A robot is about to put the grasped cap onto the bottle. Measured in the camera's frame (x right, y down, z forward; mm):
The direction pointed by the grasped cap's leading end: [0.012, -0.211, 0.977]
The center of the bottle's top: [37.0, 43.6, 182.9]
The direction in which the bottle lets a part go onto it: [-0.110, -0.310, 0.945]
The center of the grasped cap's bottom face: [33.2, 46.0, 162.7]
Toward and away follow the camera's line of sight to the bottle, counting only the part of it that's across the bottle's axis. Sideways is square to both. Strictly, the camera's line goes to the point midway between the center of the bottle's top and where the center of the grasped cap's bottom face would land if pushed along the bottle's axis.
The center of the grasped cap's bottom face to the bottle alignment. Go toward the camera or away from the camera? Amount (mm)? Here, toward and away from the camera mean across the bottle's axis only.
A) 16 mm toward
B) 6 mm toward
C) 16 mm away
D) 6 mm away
D
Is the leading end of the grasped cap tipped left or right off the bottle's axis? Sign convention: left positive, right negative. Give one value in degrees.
-3
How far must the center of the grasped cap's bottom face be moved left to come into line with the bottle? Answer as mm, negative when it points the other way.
-3
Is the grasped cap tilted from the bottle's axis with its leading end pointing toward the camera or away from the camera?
Away
